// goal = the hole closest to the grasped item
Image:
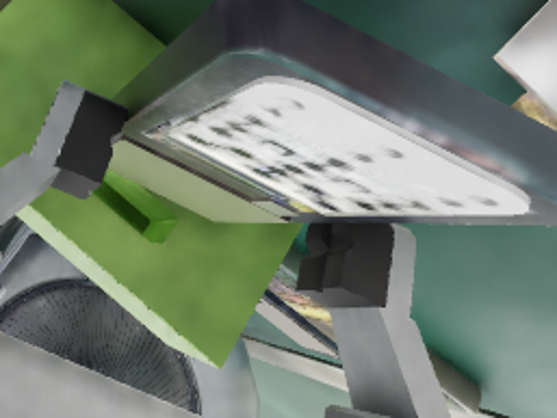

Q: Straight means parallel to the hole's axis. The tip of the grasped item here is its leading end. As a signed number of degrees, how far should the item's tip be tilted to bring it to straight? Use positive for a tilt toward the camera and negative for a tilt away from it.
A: +4°
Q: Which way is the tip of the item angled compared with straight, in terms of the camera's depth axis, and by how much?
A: Away from the camera, 4°
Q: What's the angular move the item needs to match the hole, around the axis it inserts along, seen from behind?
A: 14 degrees clockwise
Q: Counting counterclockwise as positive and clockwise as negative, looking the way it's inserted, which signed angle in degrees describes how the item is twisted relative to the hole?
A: 14°
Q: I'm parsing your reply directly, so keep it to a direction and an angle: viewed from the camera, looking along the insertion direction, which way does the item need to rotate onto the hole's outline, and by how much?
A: clockwise 14°
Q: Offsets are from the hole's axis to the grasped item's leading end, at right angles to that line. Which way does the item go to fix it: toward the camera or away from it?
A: Toward the camera, 13.4 mm.
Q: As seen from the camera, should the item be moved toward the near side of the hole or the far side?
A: near
